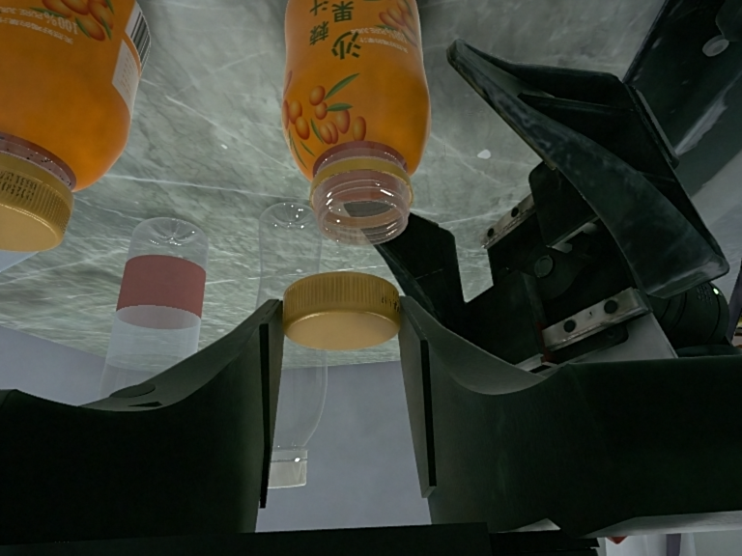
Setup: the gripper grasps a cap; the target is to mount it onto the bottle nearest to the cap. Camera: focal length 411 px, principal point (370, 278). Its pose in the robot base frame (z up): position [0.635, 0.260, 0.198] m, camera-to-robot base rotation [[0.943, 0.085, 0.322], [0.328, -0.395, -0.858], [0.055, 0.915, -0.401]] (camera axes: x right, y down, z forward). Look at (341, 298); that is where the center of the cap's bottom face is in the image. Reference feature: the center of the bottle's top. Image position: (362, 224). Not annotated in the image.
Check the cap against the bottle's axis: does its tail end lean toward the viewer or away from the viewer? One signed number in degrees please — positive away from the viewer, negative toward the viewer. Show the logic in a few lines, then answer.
Leading end at (341, 298)
10 mm back along its center line: (342, 325)
If it were straight, that would be at (342, 326)
The difference has a component of 0.6 px toward the viewer
At about 0.87 px/mm, that's 0.6 / 0.87 = 0.7 mm
Its tail end leans asin(0.7 / 10) = 4° that way, so its leading end points away from the viewer
Final answer: -4

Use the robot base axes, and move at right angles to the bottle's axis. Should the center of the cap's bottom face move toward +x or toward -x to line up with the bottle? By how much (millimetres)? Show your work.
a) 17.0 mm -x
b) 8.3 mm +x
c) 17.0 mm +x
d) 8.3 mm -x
Move to the right ≈ 8.8 mm, along [0.95, 0.31, 0.00]
Move away from the viewer ≈ -0.2 mm, along [0.31, -0.95, 0.00]
x: 8.8 × 0.95 + -0.2 × 0.31 = 8.3 mm
Final answer: b

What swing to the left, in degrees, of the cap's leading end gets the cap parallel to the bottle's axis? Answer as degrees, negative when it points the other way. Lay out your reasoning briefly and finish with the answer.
Leading end at (341, 298)
10 mm back along its center line: (342, 325)
If it were straight, that would be at (342, 326)
The difference has a component of 0.4 px to the left
At about 2.94 px/mm, that's 0.4 / 2.94 = 0.1 mm
Its tail end leans asin(0.1 / 10) = 1° that way, so its leading end points to the right
Final answer: 1

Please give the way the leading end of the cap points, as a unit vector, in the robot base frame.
[0.03, -0.07, -1.00]

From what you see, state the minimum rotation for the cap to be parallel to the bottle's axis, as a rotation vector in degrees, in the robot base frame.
[4, 2, 0]

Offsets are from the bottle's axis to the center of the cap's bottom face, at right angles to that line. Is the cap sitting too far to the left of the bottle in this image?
Yes

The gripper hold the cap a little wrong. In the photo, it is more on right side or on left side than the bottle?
Left side
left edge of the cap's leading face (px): (284, 300)
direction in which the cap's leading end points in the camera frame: [-0.04, -0.88, 0.47]
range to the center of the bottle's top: 15.8 cm
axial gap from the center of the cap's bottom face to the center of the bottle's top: 29.7 mm
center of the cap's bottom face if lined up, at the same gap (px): (366, 297)
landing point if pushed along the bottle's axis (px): (339, 225)
